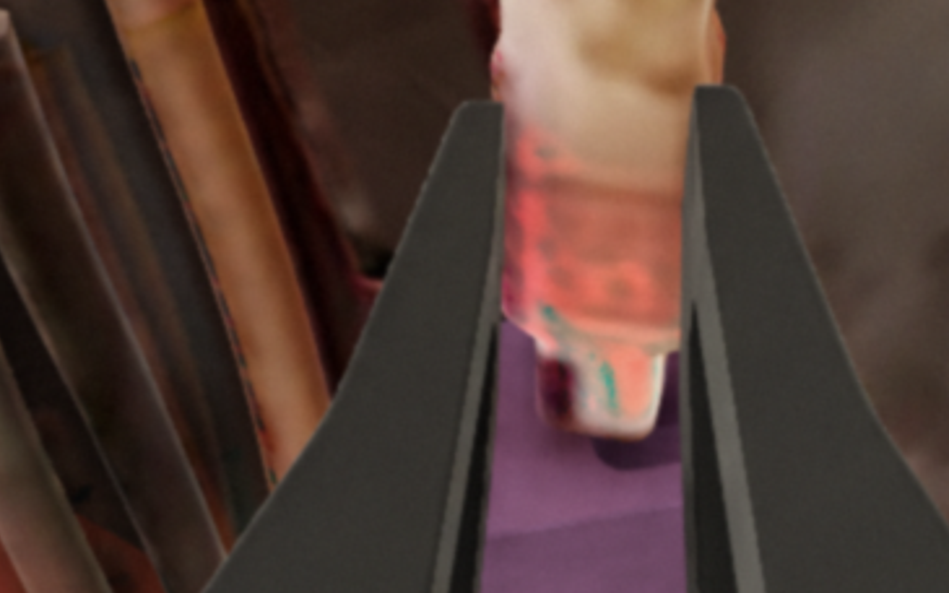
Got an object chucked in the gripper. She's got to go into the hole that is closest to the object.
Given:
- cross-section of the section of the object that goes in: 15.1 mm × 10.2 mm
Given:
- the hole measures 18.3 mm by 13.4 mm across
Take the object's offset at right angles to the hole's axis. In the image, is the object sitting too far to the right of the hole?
No
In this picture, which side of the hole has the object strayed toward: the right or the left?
It has strayed toward the left.
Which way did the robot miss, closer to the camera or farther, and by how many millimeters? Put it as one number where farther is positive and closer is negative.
-4.4 mm
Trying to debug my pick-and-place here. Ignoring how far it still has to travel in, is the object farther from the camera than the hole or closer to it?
Closer
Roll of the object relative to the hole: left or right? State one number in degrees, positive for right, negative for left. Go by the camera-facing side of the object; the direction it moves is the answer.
-24
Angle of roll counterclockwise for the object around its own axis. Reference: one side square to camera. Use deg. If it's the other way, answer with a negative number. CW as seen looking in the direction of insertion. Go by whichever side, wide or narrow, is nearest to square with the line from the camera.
-11
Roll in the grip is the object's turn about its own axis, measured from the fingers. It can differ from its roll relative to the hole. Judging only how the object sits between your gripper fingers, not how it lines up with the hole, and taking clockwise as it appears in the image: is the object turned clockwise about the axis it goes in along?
Yes
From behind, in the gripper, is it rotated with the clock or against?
with
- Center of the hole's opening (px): (677,402)
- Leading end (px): (601,390)
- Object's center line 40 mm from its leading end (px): (604,76)
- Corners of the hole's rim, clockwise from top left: (571,362), (750,333), (789,443), (599,476)
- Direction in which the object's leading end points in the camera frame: [0.03, 0.75, 0.66]
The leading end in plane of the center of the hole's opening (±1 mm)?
No
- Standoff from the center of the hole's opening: 7.2 mm
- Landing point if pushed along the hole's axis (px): (601,437)
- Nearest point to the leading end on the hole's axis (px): (679,355)
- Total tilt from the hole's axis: 0°
